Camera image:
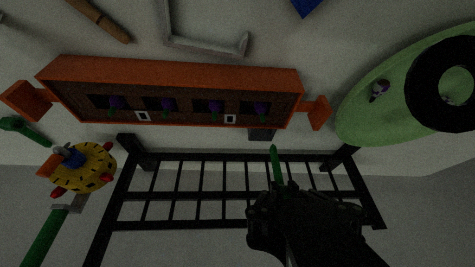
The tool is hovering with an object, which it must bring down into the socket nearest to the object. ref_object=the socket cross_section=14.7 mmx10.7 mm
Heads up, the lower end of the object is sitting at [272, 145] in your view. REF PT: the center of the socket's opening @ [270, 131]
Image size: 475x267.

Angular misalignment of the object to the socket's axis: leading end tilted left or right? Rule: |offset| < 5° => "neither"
neither
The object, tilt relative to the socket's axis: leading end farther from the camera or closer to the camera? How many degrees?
Farther, 4°
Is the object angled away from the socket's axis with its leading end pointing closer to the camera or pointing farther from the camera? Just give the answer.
Farther
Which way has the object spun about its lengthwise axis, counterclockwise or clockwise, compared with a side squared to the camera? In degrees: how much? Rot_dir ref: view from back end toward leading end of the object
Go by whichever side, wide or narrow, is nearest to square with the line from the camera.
Can't tell exactly from this view: probably between 71° clockwise and 12° clockwise. A closer look or another angle would help.
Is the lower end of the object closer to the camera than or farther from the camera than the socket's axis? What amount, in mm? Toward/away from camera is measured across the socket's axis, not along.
Unclear from this view: somewhere between 1.0 mm closer and 10.0 mm farther. A closer look or another angle would help.
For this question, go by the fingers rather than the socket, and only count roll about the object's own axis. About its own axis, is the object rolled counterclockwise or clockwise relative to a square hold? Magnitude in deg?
Can't tell exactly from this view: probably between 34° clockwise and 25° counterclockwise. A closer look or another angle would help.
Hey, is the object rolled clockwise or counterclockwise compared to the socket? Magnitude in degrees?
Hard to tell from this view: probably between 23° clockwise and 36° counterclockwise. I'd look again from closer, or from another side.
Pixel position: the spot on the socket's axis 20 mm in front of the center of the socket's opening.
[272, 142]
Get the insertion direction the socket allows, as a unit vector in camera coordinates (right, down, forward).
[-0.03, -0.80, 0.60]
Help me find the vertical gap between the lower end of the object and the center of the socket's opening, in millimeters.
22.8 mm
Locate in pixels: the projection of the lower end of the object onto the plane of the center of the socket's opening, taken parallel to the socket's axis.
[269, 132]
